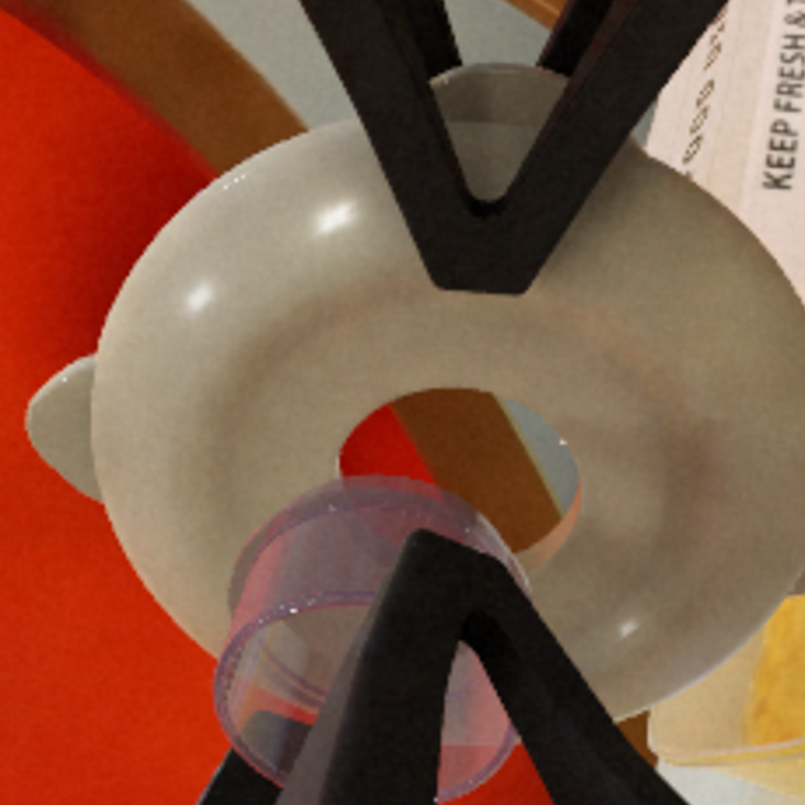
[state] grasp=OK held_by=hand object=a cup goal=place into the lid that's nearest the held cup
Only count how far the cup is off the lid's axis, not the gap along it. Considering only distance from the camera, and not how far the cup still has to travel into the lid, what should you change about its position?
Move it farther from the camera

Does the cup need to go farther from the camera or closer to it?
Farther from the camera, by 4.1 mm.
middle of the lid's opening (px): (454,515)
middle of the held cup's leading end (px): (385,580)
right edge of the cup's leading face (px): (512,596)
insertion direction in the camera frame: [0.07, -0.54, 0.84]
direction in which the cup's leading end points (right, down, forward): [0.06, -0.53, 0.85]
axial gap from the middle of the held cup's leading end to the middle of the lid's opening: 24.5 mm
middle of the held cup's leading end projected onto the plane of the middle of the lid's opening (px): (400,489)
